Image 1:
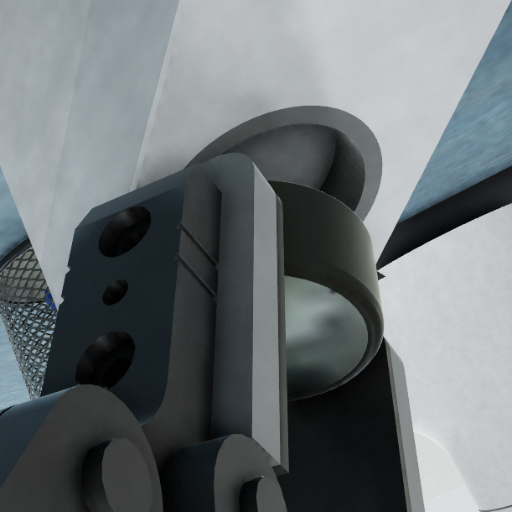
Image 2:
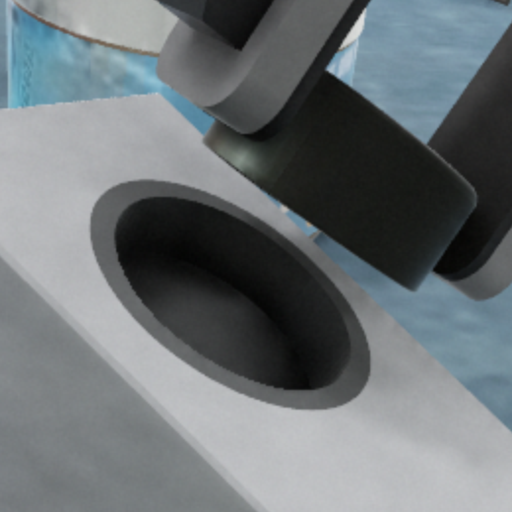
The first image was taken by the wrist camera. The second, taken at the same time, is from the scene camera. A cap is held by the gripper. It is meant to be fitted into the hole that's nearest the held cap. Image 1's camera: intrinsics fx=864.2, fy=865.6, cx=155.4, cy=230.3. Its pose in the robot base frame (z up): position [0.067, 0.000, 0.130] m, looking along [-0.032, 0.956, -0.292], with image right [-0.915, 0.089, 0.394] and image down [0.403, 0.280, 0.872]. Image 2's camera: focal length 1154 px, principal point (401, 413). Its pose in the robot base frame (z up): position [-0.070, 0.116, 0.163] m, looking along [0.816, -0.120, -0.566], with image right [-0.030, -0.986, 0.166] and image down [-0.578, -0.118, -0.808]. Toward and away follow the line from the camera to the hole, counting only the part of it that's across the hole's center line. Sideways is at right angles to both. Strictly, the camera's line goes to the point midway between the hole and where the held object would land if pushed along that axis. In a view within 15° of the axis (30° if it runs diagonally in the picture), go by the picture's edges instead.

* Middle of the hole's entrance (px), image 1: (270, 211)
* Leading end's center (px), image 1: (259, 255)
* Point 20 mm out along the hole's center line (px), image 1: (338, 309)
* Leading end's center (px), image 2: (305, 224)
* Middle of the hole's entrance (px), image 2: (238, 290)
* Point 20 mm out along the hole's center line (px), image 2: (335, 156)
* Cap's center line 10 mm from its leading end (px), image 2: (357, 153)
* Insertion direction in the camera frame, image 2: [-0.58, 0.65, 0.49]
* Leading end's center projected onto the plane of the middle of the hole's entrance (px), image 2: (265, 278)
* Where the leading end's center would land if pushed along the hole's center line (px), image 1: (232, 214)
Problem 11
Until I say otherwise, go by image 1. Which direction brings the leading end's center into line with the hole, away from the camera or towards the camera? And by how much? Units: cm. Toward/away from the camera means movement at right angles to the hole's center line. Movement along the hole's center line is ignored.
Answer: Away, 0.42 cm
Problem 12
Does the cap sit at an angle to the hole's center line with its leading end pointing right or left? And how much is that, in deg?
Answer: Right, 22°
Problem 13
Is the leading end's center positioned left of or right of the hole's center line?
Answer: Left
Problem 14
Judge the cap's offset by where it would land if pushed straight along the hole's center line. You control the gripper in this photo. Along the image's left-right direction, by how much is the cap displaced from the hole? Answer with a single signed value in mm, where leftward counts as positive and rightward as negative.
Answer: +4.7 mm
